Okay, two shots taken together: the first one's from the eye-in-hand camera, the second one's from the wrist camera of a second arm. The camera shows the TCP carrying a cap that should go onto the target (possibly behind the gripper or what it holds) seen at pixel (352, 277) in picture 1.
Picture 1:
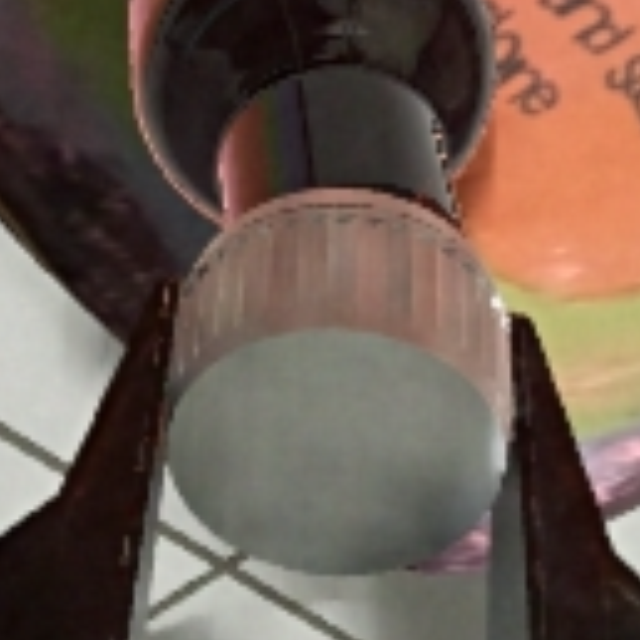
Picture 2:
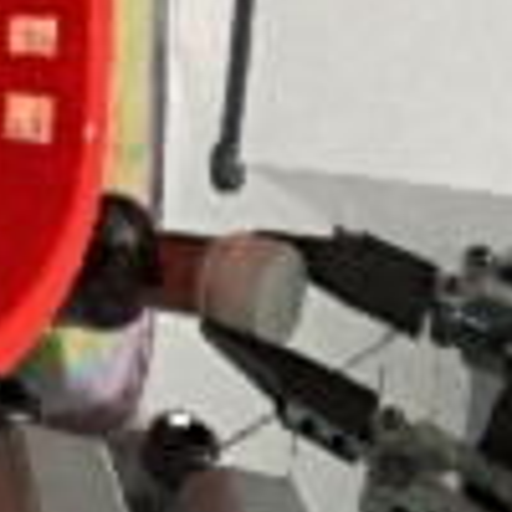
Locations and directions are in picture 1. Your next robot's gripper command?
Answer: Swing the cap's rear end 7.6° right and 6.3° away from the camera, pivoting on its leading end. Shift the cap 1.9 mm right. Then guide it straight on.
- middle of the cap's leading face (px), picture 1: [340, 317]
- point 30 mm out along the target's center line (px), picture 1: [394, 500]
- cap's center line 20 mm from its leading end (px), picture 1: [334, 454]
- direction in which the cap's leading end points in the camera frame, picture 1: [0.08, -0.63, 0.78]
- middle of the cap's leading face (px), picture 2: [224, 285]
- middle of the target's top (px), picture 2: [209, 277]
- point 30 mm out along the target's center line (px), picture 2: [297, 291]
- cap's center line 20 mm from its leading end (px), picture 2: [278, 300]
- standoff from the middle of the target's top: 5.9 mm
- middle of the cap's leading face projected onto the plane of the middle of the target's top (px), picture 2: [207, 283]
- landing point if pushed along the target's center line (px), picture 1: [333, 279]
